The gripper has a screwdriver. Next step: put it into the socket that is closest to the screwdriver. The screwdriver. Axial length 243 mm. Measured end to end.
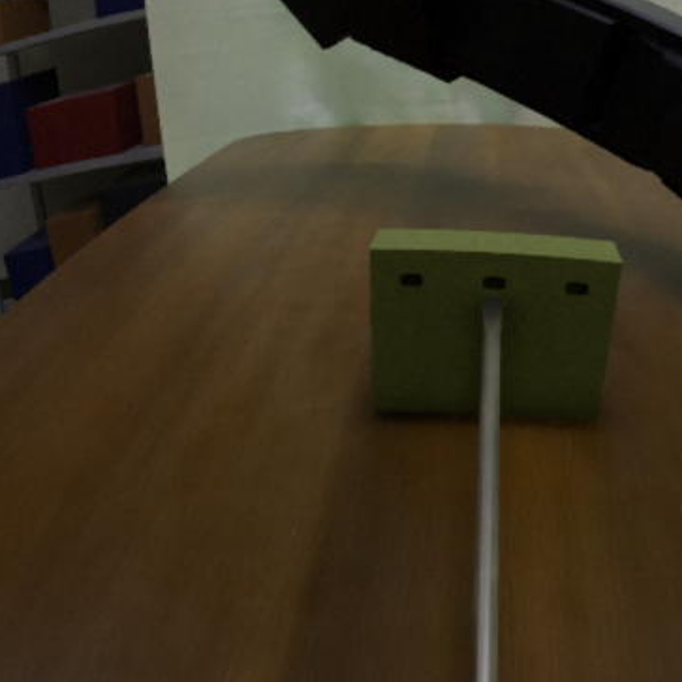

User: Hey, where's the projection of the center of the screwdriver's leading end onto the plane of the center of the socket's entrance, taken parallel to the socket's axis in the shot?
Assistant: (492,297)

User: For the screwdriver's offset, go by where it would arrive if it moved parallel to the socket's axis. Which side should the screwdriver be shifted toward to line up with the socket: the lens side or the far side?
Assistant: the lens side

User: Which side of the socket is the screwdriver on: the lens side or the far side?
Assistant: the far side

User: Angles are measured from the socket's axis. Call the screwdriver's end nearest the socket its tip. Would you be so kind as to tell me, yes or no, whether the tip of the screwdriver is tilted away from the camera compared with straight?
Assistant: No

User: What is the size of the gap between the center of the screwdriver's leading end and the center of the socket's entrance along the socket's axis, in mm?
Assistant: 1

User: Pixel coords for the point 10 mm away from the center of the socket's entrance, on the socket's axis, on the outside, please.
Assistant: (493,294)

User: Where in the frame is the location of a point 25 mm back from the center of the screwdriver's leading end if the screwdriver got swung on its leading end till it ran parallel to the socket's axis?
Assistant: (491,330)

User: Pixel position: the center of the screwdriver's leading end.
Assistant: (492,297)

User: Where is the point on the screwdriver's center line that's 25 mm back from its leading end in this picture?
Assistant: (491,339)

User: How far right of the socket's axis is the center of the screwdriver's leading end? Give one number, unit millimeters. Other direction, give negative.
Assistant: 0

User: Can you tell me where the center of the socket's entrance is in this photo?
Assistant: (494,283)

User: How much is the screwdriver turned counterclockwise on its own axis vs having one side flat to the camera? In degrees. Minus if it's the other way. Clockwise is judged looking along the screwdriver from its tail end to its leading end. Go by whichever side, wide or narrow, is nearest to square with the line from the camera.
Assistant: -1.6
